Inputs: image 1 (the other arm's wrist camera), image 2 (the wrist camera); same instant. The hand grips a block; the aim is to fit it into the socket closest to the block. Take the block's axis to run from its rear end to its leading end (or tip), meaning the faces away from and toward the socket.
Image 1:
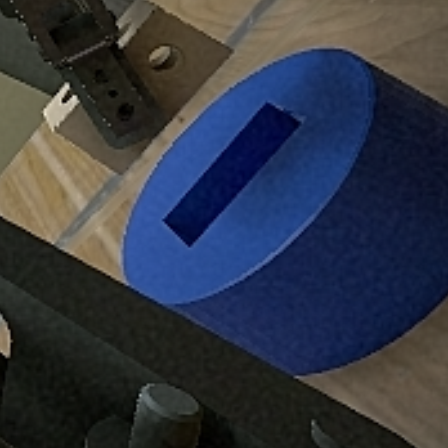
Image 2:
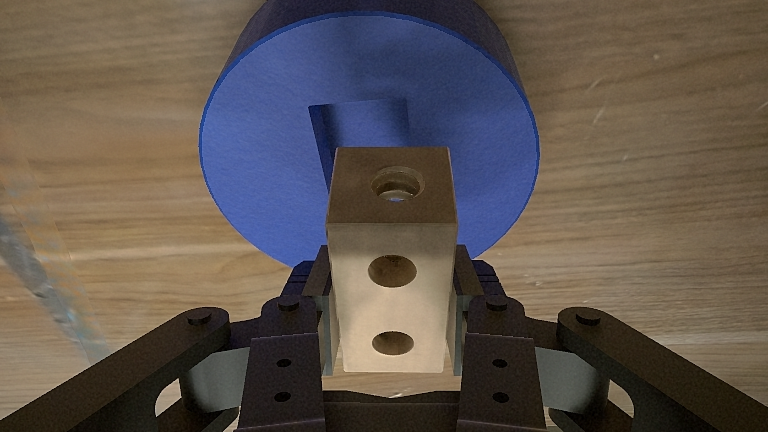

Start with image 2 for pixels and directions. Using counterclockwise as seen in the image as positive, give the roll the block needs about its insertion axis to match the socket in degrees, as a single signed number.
5

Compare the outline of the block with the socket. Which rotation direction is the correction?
Counterclockwise

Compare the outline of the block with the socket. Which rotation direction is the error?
Clockwise

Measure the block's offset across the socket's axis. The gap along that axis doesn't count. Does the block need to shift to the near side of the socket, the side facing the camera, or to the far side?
far

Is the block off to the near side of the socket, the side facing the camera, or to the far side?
near

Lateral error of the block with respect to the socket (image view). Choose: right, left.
Right

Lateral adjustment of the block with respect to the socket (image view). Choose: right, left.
Left
